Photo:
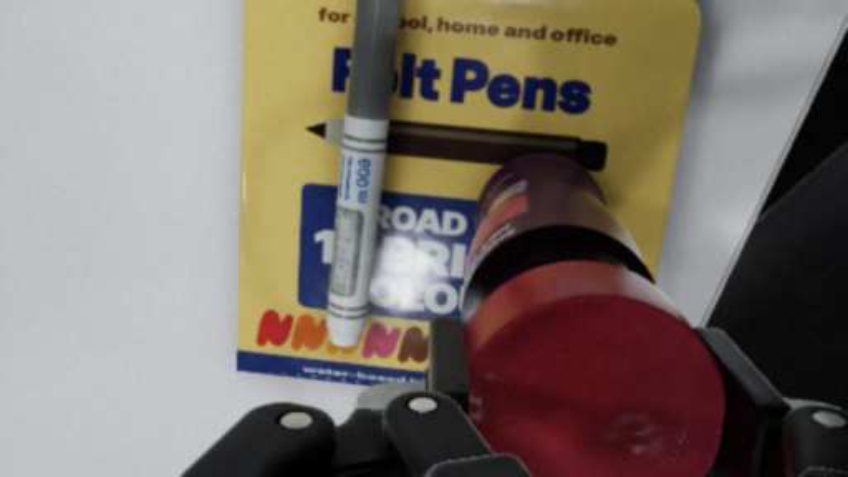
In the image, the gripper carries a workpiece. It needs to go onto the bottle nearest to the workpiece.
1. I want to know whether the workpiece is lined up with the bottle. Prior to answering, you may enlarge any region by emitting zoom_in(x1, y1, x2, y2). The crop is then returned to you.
zoom_in(350, 37, 790, 477)
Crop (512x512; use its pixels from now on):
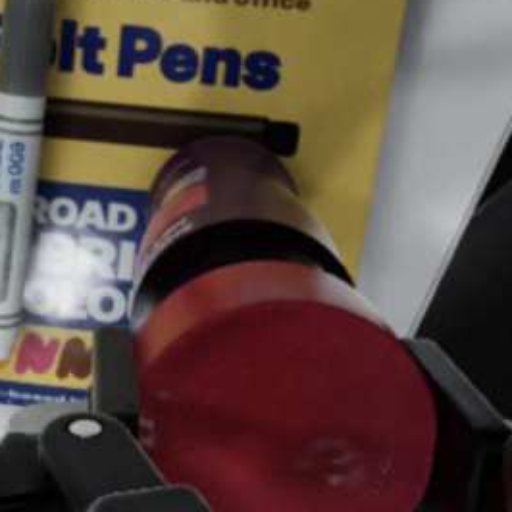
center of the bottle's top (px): (249, 351)
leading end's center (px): (260, 393)
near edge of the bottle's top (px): (230, 254)
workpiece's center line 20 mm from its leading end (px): (280, 450)
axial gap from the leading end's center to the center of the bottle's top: 25.1 mm
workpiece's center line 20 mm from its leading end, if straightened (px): (272, 453)
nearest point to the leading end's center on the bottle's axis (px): (260, 410)
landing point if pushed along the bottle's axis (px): (249, 336)
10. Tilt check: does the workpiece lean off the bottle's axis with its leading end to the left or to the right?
left
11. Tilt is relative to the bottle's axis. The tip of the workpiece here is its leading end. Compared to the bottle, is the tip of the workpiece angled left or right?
Left.
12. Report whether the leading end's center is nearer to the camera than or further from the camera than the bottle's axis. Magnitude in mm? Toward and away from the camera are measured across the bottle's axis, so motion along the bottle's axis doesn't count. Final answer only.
nearer, 3.3 mm
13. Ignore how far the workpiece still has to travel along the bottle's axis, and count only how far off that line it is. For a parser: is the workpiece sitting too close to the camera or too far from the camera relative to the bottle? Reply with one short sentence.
It is too close to the camera.
